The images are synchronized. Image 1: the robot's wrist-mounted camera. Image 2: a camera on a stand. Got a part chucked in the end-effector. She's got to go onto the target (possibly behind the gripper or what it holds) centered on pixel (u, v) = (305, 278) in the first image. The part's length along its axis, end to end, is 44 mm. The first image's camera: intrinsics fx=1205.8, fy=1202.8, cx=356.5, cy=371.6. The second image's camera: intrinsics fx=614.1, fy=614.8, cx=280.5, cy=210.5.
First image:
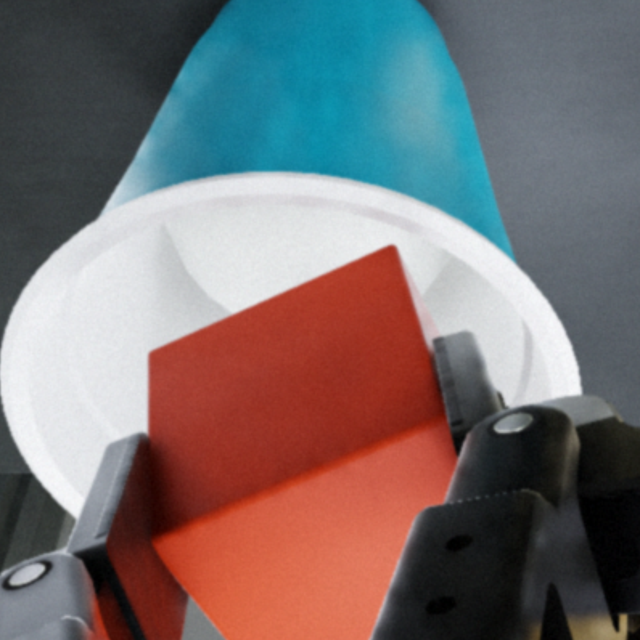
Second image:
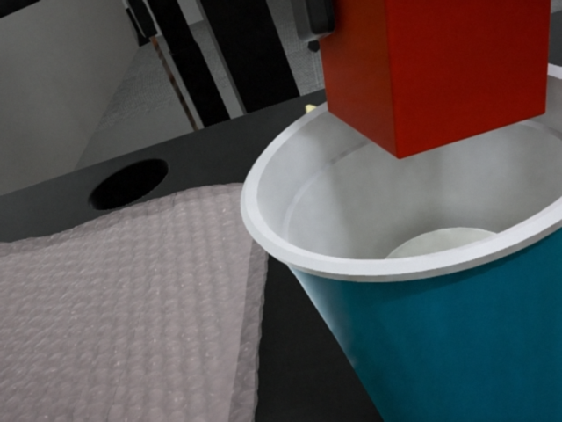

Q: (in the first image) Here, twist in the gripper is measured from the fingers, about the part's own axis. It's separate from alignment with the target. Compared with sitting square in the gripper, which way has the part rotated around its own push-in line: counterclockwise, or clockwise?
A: It has rotated counterclockwise, by 7 degrees.

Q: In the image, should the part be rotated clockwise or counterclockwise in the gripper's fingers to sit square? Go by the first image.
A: clockwise

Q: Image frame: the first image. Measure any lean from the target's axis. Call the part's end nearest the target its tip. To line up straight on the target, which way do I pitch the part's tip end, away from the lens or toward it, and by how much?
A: Toward the lens, 6°

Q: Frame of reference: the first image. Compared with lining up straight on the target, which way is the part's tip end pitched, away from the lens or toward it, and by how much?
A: Away from the lens, 6°

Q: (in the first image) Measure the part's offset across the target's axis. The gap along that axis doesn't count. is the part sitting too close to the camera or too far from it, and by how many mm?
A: too close to the camera, 9.9 mm

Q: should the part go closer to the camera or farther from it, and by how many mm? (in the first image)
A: farther from the camera, 9.9 mm

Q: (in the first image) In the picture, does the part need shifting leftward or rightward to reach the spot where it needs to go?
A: It needs shifting leftward.

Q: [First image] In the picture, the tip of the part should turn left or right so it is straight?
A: right

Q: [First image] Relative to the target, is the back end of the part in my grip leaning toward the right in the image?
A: Yes
